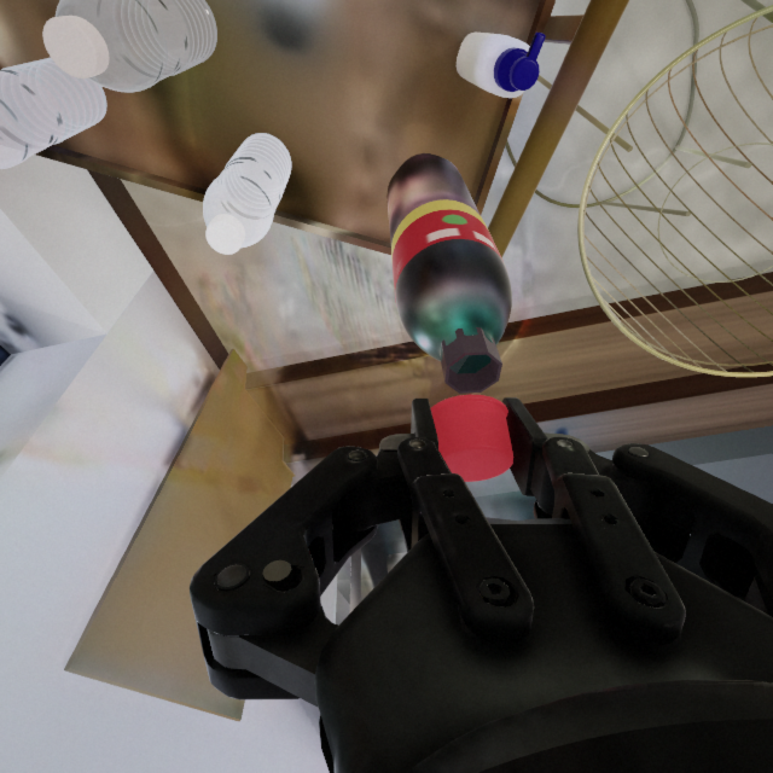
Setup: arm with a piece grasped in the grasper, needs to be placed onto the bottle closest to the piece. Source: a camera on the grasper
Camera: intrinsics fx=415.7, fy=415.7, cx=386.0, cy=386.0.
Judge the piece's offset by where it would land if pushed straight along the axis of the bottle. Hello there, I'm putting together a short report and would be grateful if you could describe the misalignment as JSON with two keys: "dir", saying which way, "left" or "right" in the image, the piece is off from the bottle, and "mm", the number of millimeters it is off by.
{"dir": "left", "mm": 7.4}

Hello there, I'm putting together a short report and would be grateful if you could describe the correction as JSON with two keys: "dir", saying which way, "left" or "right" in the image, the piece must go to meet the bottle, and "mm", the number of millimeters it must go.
{"dir": "right", "mm": 7.4}
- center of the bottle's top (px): (473, 373)
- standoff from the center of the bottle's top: 25.6 mm
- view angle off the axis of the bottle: 44 degrees

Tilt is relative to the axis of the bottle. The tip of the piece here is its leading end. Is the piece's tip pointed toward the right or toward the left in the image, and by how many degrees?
Toward the right, 5°

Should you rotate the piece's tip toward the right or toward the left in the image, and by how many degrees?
Toward the left, 5°
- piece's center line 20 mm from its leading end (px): (471, 464)
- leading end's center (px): (466, 417)
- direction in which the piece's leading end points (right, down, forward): [0.01, -0.80, 0.60]
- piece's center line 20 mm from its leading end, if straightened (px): (475, 459)

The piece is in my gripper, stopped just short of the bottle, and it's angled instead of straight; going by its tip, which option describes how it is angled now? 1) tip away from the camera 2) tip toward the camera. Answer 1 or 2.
2
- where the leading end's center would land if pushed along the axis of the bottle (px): (455, 374)
